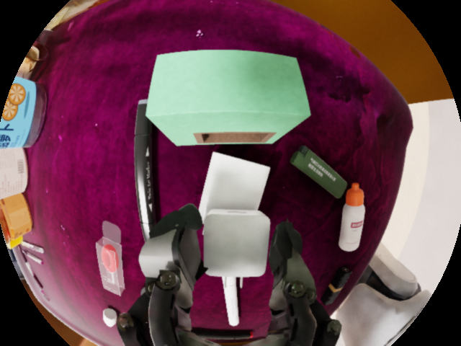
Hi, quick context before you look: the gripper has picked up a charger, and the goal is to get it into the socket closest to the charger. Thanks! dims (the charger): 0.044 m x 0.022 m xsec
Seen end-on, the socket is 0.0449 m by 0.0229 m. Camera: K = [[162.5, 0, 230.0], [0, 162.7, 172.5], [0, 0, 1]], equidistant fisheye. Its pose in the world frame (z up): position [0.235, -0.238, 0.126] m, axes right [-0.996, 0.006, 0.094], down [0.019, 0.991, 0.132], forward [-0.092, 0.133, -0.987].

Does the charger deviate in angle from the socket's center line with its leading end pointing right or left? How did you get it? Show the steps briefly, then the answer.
Leading end at (237, 212)
50 mm back along its center line: (233, 273)
If it were straight, that would be at (239, 272)
The difference has a component of 5.1 px left
At about 1.29 px/mm, that's 5.1 / 1.29 = 4.0 mm
Its back end leans asin(4.0 / 50) = 5° that way, so its leading end points right
So: right
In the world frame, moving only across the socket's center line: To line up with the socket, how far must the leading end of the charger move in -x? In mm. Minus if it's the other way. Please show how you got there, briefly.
Move right ≈ 0.1 mm, along [-0.99, -0.04, 0.12]
Move away from the camera ≈ -1.8 mm, along [-0.12, 0.20, -0.97]
x: 0.1 × -0.99 + -1.8 × -0.12 = 0.1 mm
So: -0.1
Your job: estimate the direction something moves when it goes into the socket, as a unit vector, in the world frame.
[0.01, -0.98, -0.20]
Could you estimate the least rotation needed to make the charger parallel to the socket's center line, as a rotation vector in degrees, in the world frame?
[0, -1, 4]
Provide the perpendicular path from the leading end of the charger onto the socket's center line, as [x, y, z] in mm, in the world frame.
[0.2, -0.4, 1.7]
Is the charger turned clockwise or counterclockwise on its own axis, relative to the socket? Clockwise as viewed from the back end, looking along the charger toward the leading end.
counterclockwise
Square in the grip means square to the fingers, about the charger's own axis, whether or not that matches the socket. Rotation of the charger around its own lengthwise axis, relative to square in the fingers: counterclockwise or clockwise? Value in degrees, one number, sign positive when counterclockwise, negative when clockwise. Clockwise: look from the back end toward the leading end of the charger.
-2
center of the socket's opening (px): (234, 137)
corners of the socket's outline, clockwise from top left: (201, 133), (268, 133), (260, 141), (203, 142)
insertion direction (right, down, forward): [-0.04, -1.00, 0.06]
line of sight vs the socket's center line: 74°
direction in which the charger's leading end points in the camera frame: [0.04, -1.00, 0.07]
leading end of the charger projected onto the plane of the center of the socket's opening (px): (234, 138)
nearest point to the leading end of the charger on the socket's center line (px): (237, 212)
